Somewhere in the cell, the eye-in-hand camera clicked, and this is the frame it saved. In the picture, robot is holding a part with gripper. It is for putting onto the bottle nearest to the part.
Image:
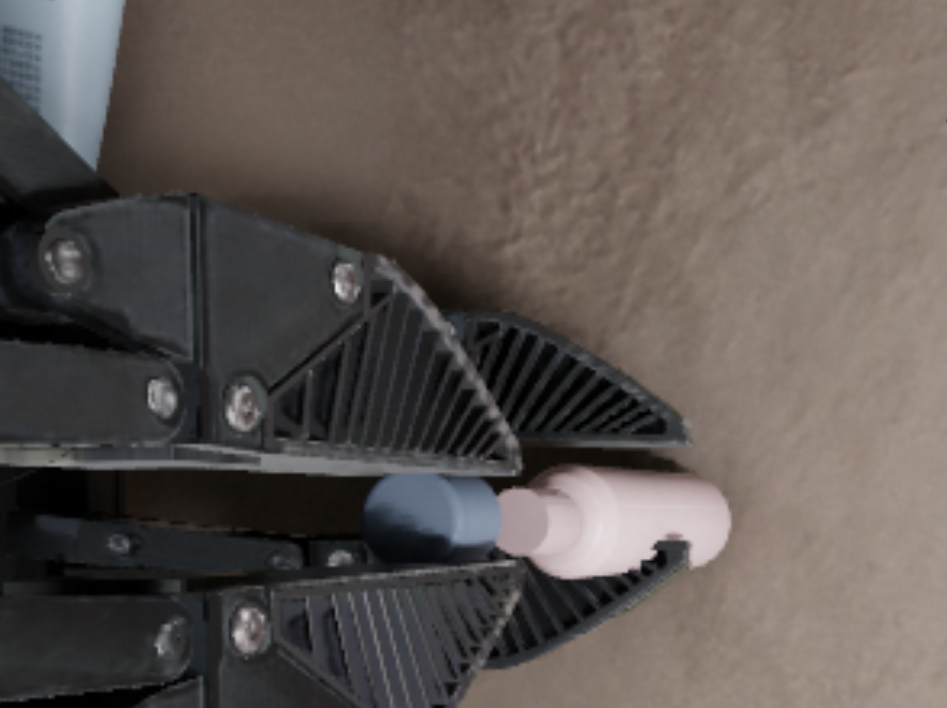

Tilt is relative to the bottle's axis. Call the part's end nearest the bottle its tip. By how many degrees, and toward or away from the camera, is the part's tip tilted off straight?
9 degrees, away from the camera.
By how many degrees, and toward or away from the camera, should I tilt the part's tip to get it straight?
9 degrees, toward the camera.
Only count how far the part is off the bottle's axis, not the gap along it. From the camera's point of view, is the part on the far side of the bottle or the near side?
The near side
